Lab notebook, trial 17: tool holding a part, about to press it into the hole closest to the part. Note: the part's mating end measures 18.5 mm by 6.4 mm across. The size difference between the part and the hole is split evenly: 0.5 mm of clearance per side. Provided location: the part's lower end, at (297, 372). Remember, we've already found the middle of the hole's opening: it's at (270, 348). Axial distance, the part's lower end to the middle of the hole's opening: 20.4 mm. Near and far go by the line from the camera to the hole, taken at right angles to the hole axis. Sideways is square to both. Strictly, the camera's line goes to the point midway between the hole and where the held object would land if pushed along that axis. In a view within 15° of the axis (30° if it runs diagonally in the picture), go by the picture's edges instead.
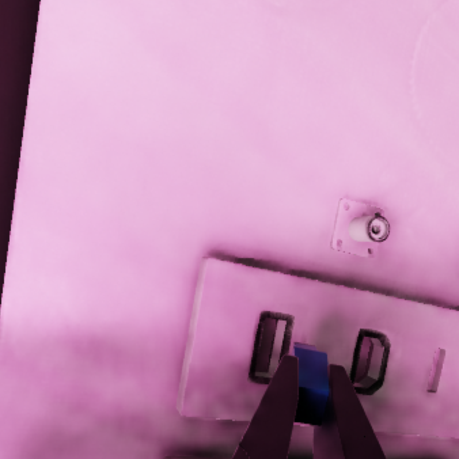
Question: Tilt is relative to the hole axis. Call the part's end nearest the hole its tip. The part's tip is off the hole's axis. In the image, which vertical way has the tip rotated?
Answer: Up
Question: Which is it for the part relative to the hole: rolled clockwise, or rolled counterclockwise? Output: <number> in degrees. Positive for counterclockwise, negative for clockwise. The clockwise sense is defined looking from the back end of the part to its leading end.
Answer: 0
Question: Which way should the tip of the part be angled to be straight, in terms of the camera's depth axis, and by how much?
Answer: Toward the camera, 9°
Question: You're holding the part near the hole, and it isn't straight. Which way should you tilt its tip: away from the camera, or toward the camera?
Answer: toward
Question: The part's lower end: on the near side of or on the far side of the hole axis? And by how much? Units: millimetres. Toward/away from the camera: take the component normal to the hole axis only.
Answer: 3.5 mm to the far side
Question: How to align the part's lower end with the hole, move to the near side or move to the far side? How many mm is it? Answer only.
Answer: 3.5 mm to the near side
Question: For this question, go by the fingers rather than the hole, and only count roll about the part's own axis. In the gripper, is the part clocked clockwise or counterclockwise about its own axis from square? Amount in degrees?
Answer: 0 deg
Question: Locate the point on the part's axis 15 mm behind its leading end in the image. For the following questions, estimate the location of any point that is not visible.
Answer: (303, 390)
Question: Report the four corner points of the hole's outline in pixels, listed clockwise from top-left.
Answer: (265, 317), (287, 321), (276, 378), (254, 376)
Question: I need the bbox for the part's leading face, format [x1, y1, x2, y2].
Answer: [280, 341, 315, 403]
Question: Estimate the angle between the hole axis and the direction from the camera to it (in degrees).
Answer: 21
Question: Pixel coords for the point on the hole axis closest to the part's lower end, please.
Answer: (292, 361)
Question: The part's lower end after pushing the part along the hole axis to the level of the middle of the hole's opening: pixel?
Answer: (276, 359)
